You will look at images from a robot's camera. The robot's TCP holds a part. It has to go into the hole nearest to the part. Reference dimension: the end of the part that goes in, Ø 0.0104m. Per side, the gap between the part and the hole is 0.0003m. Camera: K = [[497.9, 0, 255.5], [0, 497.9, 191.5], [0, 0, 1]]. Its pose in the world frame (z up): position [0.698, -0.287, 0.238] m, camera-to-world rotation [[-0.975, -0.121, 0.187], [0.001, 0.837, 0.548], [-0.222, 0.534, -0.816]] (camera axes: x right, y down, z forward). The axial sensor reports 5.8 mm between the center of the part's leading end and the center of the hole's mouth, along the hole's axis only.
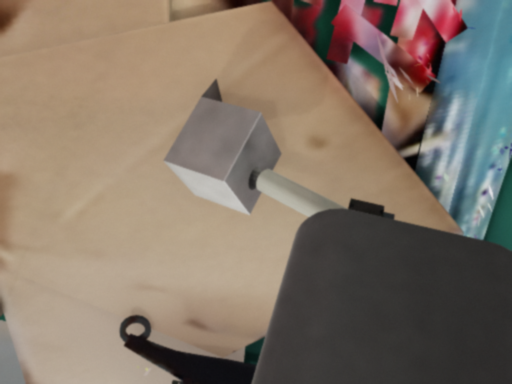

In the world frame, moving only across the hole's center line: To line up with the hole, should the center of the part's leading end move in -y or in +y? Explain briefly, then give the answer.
Move down in the image ≈ 0.8 mm, along [0.19, 0.81, 0.55]
Move away from the camera ≈ 4.8 mm, along [-0.27, 0.59, -0.76]
y: 0.8 × 0.81 + 4.8 × 0.59 = 3.5 mm
=> +y

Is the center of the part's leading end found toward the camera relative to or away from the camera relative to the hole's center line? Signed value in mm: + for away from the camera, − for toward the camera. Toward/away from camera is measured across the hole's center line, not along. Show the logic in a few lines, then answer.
Leading end at [261, 178], hole at [255, 178]
Gap along the axis ≈ 5.8 mm
Pushed straight in, it lands at [251, 175]
Its miss has a component of 4.8 px toward the camera
Scale that way ≈ 1.0 px/mm
Offset = 4.8 / 1.0 = 4.8 mm
=> -4.8

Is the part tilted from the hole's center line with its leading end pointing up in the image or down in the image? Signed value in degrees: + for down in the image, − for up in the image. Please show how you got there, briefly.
Leading end at [261, 178]
20 mm back along its center line: [299, 197]
If it were straight, that would be at [301, 191]
The difference has a component of 6.8 px down in the image
At about 2.33 px/mm, that's 6.8 / 2.33 = 2.9 mm
Its rear end leans asin(2.9 / 20) = 8° that way, so its leading end points up in the image
=> -8

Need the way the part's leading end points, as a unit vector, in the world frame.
[0.91, -0.12, -0.41]

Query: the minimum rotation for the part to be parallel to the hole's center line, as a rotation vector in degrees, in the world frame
[2, -5, 6]

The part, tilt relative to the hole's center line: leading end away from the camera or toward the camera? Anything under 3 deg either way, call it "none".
none

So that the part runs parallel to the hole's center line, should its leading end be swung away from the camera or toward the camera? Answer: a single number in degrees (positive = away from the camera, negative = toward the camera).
0
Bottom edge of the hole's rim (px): [251, 189]
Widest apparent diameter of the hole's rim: 24 px
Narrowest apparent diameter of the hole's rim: 11 px
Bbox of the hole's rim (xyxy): [248, 166, 261, 189]
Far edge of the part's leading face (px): [266, 180]
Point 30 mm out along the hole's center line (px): [313, 197]
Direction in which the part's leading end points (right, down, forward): [-0.79, -0.43, 0.43]
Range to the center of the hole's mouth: 22.9 cm
